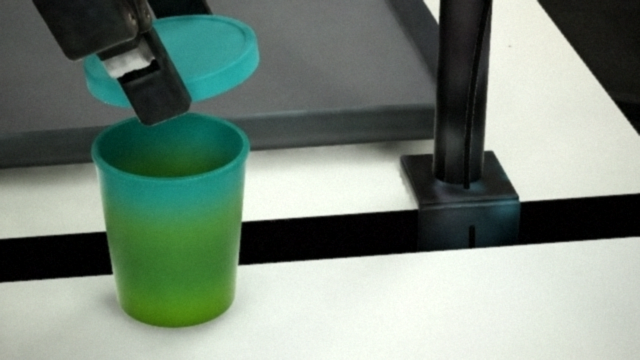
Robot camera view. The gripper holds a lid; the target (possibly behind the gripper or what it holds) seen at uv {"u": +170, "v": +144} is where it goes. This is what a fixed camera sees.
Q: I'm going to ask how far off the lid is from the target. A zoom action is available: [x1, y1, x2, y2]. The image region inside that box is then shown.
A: [0, 0, 350, 350]
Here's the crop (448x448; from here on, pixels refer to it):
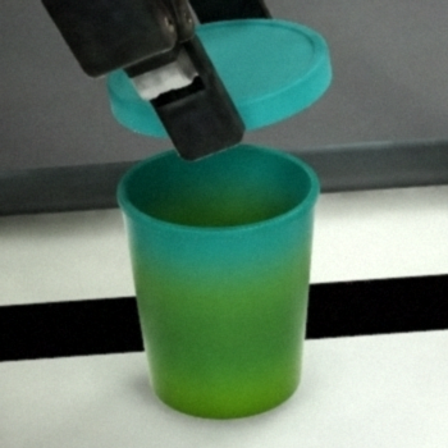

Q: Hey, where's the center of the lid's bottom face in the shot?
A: [222, 89]

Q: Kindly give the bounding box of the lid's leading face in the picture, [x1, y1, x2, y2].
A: [111, 44, 332, 139]

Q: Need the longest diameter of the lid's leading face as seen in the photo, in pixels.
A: 222 px

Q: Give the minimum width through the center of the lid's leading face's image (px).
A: 87 px

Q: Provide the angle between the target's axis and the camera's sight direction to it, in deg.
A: 64°

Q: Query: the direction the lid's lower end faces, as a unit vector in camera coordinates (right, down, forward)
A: [0.12, 0.88, 0.46]

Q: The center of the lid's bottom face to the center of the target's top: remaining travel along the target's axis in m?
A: 0.0322 m

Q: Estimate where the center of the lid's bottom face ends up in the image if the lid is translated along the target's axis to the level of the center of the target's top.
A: [225, 178]

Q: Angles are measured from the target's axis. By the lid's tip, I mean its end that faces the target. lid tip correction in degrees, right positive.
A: -8

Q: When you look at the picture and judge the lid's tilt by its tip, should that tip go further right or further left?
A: The tip should go further left.

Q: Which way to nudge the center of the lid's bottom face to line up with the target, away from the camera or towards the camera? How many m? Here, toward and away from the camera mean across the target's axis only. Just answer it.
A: towards, 0.0041 m

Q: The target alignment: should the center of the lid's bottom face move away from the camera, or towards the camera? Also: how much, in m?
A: towards, 0.0041 m
